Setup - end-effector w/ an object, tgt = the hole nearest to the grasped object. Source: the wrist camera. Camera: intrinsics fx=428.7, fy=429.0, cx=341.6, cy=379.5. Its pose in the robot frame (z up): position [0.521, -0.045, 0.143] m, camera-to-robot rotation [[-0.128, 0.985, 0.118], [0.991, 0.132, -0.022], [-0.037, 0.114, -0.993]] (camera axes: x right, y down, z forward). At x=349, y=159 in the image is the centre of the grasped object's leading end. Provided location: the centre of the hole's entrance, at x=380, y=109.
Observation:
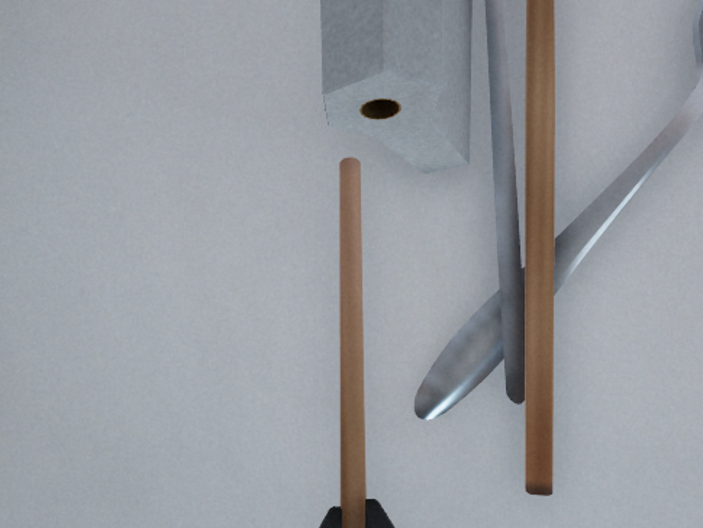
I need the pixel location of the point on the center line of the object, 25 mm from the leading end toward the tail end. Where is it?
x=351, y=278
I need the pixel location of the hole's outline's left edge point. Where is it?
x=361, y=110
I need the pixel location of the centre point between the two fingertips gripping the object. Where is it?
x=353, y=521
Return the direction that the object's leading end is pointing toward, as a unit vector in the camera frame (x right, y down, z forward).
[-0.01, -0.98, -0.22]
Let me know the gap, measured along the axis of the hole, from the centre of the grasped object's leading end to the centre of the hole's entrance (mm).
12
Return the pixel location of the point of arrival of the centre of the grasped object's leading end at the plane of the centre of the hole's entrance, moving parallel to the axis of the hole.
x=349, y=100
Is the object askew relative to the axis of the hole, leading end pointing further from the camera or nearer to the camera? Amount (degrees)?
6 deg nearer
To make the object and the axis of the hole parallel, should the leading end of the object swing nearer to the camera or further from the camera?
Further
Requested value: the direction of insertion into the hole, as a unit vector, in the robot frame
[-0.99, -0.15, 0.00]
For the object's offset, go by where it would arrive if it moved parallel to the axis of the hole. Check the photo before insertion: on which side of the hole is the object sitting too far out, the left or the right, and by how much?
The left, 7 mm
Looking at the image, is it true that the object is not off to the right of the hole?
Yes
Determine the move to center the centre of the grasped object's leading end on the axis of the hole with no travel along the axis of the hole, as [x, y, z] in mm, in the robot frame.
[-1.0, 6.8, -4.3]
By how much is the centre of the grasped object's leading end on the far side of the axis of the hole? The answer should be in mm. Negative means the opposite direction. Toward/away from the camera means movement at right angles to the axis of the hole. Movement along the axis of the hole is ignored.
-4
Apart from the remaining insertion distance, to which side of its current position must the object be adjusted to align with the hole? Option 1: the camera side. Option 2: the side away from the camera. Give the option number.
2
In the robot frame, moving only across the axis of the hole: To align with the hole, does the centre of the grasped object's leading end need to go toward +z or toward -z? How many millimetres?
4 mm -z
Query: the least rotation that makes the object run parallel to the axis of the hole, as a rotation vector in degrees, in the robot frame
[1, -6, 0]
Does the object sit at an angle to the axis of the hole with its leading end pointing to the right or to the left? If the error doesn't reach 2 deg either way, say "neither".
neither
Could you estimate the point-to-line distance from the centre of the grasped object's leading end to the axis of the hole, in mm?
8
